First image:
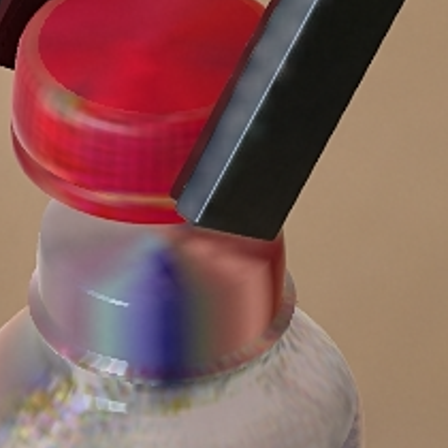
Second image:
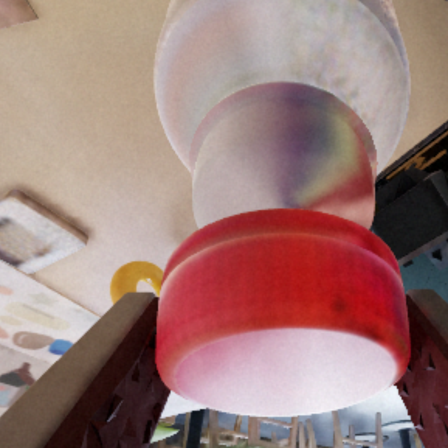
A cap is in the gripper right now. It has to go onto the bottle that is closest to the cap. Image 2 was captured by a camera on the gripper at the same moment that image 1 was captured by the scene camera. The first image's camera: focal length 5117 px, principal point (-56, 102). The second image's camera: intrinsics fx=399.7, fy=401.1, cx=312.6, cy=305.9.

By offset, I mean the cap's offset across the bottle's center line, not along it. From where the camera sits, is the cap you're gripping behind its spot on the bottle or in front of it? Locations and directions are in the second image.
Behind
